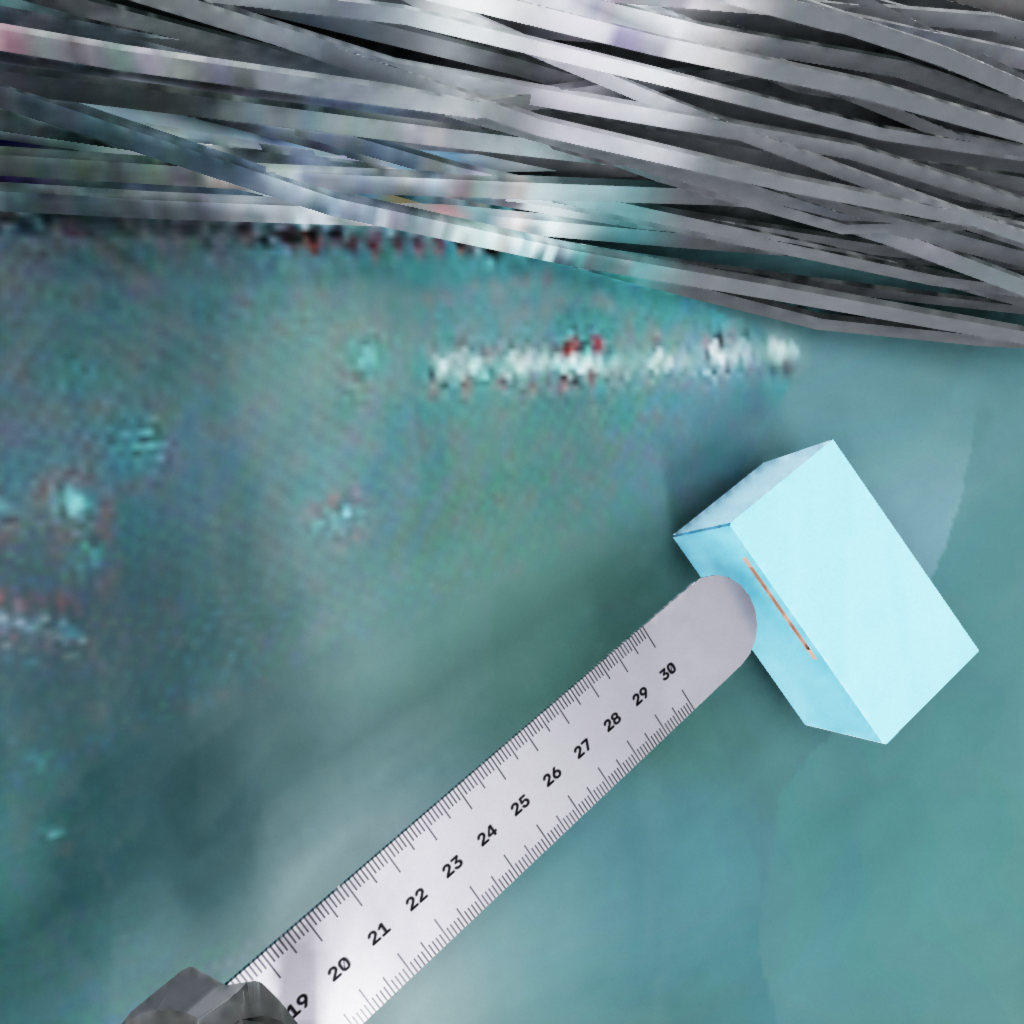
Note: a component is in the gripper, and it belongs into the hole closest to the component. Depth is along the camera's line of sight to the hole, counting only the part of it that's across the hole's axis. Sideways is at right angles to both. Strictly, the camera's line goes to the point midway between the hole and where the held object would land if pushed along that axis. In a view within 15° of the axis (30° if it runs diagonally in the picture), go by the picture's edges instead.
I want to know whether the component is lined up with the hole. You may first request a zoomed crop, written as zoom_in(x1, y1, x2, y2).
zoom_in(510, 500, 880, 870)
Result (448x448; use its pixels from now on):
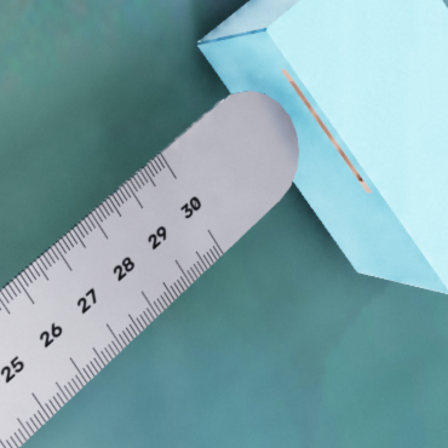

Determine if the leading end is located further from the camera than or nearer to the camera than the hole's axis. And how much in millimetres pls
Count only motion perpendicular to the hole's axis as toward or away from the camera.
Further, 2 mm

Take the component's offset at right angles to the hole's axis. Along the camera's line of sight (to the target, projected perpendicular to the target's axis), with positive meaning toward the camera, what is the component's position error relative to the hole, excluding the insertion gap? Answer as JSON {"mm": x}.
{"mm": -2}

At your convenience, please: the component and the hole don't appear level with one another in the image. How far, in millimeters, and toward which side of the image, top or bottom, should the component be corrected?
Toward the bottom, 8 mm

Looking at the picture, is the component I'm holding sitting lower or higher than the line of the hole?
higher

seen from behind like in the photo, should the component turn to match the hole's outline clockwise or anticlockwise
anticlockwise

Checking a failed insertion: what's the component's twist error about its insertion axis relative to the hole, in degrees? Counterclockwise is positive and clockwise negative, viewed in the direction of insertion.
-7°

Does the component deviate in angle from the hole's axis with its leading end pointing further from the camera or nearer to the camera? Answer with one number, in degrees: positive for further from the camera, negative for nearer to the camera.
5

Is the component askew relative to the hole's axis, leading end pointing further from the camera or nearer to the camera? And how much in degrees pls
Further, 5 degrees
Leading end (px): (288, 115)
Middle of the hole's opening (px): (326, 131)
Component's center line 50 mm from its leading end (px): (130, 258)
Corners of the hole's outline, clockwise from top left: (289, 81), (293, 81), (363, 181), (359, 180)
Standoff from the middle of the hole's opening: 3 mm
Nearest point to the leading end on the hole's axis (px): (316, 139)
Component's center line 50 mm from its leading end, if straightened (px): (122, 258)
